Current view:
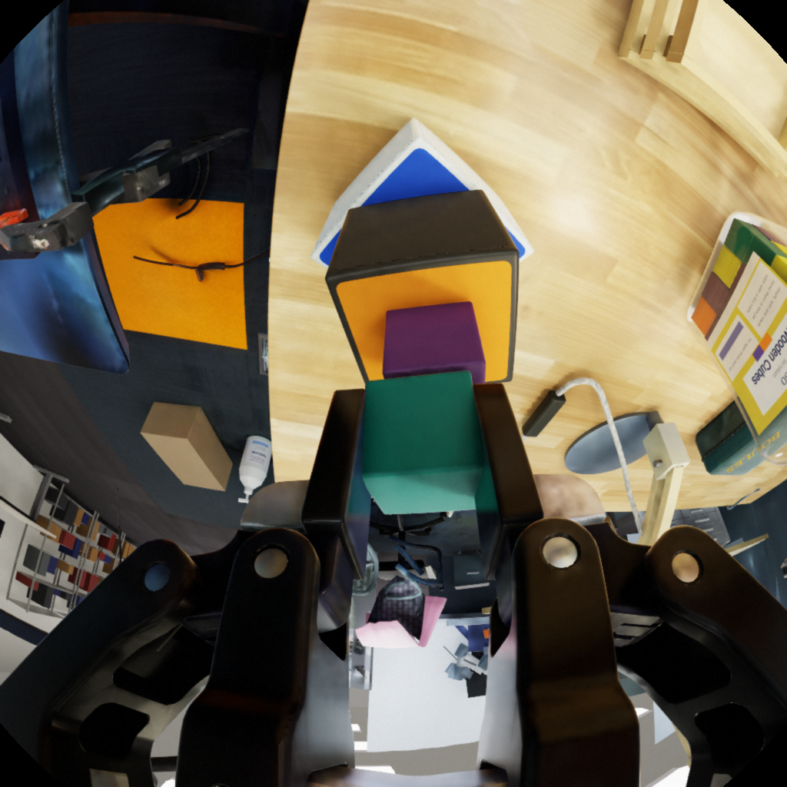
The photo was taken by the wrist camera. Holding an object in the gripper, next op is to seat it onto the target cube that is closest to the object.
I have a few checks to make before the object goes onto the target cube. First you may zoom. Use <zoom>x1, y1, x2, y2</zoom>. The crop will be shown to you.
<zoom>290, 320, 540, 570</zoom>
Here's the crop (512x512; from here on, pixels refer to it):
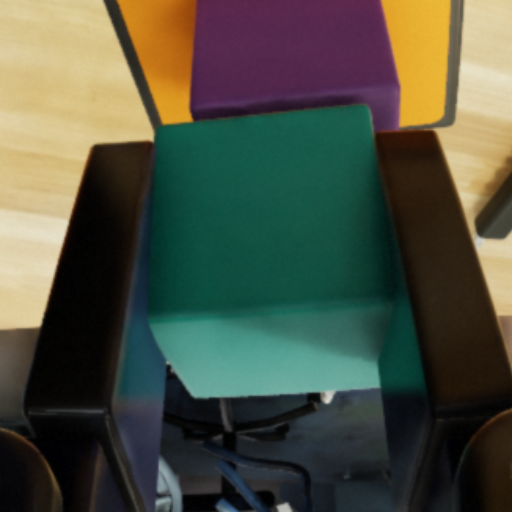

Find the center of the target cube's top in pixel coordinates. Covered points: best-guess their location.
(302, 164)

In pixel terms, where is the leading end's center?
(273, 174)

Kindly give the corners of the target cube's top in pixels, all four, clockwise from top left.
(185, 108), (403, 86), (397, 210), (221, 226)

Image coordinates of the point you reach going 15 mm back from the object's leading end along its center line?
(276, 278)

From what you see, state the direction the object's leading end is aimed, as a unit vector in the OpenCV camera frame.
[0.03, -0.79, 0.61]

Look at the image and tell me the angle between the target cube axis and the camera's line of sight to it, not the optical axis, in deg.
52°

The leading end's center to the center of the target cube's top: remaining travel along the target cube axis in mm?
1.3 mm

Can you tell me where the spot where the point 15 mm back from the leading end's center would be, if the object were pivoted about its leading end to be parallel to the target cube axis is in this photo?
(277, 277)

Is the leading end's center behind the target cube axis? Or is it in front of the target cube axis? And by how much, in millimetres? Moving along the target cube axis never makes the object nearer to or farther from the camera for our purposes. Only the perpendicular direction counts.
behind, 0.1 mm

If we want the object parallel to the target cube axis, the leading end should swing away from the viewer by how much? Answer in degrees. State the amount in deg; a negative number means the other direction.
1

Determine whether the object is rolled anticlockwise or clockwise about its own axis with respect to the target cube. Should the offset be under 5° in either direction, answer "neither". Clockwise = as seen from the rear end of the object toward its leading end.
neither

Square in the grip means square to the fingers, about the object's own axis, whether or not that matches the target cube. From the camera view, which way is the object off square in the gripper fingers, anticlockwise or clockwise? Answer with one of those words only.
anticlockwise

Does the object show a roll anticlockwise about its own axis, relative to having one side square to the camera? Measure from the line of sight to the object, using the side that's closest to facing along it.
yes
